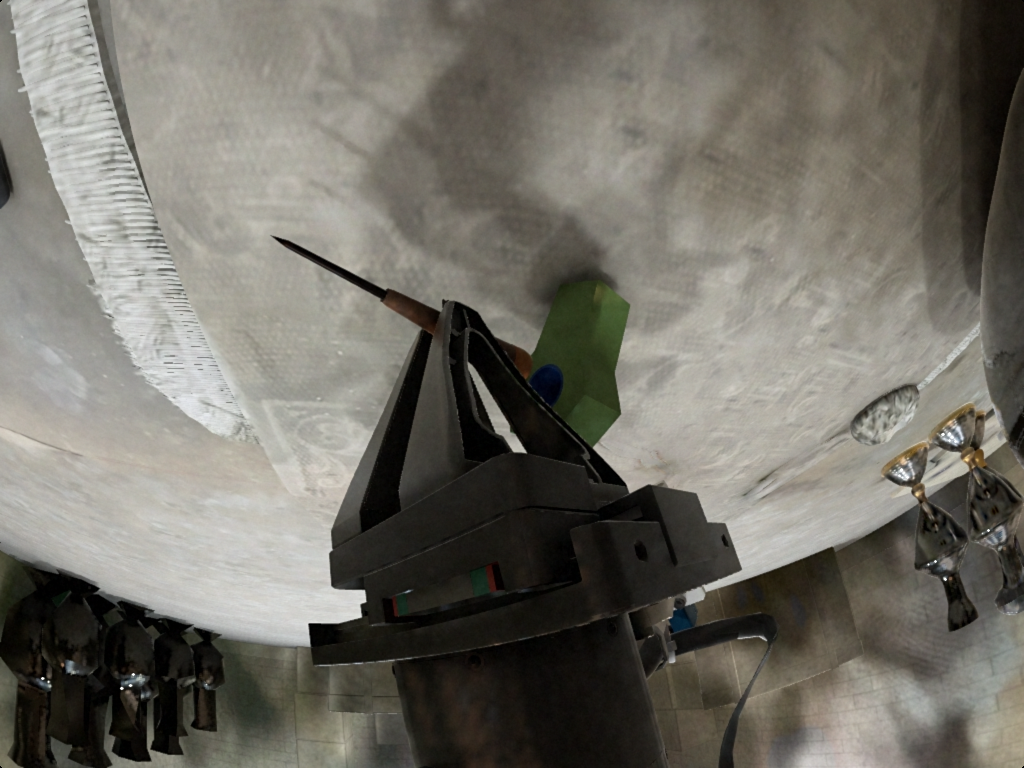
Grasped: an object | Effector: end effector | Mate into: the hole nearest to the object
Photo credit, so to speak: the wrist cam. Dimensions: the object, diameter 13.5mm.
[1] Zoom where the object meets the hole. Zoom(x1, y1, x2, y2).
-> zoom(480, 320, 590, 430)
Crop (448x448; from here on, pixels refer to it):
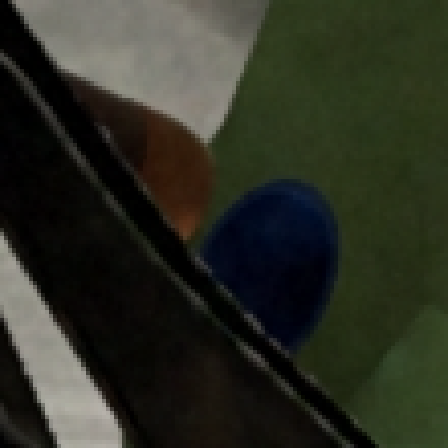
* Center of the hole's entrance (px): (257, 281)
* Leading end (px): (176, 203)
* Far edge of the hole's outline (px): (204, 254)
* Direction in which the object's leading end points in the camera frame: [0.69, 0.35, 0.63]

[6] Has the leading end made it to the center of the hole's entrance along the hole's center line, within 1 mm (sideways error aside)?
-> No

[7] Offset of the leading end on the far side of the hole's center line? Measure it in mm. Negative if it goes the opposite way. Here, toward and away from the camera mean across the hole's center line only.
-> 3.7

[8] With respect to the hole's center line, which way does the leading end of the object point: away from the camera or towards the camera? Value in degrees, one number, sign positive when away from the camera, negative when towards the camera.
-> 3

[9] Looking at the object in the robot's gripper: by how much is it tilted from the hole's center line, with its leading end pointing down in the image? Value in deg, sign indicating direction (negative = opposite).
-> 1
